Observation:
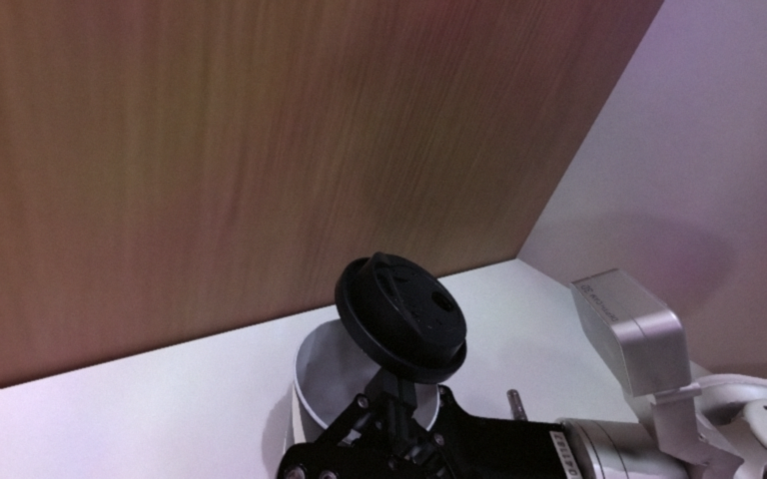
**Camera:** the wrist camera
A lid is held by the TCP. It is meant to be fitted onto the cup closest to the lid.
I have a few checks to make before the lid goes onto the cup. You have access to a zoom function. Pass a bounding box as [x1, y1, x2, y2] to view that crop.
[200, 129, 550, 479]
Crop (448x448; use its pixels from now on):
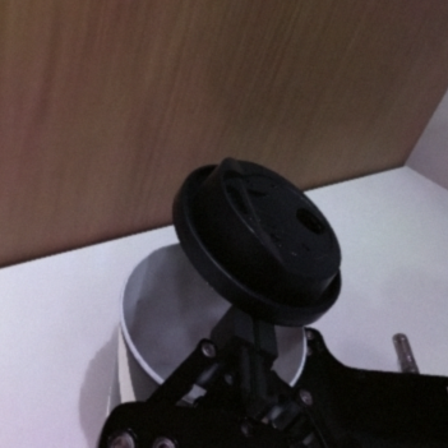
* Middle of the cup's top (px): [217, 307]
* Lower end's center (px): [255, 239]
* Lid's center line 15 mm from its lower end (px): [272, 218]
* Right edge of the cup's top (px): [307, 354]
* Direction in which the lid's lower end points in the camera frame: [-0.51, 0.76, 0.40]
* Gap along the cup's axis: 26.5 mm
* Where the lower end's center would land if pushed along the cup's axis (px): [237, 279]

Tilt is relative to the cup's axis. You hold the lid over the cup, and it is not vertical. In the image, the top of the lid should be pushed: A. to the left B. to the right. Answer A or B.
A

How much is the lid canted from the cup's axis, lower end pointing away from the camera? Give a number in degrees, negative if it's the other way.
1

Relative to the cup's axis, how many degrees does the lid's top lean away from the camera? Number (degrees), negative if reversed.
-1

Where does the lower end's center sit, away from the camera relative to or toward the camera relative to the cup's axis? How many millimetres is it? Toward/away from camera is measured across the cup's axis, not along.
23.3 mm away

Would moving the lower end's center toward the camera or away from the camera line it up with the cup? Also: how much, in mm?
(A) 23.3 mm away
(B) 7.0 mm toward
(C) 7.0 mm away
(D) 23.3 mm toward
D
